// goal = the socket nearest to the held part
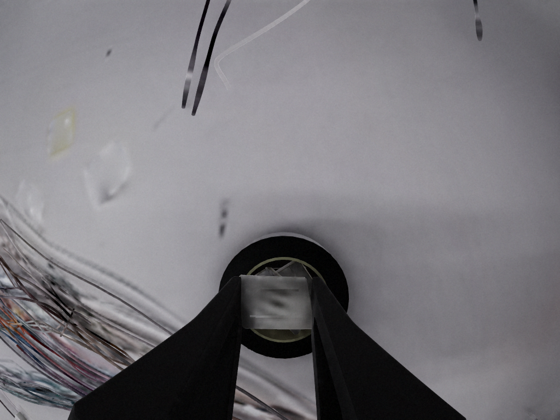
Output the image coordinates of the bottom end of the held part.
(277, 300)
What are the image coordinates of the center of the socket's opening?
(283, 301)
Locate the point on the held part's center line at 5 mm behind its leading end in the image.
(276, 301)
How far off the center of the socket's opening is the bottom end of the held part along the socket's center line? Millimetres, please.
7.7 mm
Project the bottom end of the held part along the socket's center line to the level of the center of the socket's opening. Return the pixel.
(277, 295)
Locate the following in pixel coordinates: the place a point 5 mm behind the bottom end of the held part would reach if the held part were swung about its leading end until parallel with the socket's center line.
(276, 304)
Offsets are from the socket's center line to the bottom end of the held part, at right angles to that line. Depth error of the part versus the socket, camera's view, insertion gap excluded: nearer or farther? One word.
nearer
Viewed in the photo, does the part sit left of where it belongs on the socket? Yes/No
Yes
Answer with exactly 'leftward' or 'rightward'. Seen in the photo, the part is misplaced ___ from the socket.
leftward
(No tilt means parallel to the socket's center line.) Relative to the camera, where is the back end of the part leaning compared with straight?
Toward the camera
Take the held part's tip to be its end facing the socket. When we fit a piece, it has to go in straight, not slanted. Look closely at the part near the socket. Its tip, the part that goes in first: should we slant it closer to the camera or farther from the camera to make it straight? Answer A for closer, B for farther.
A
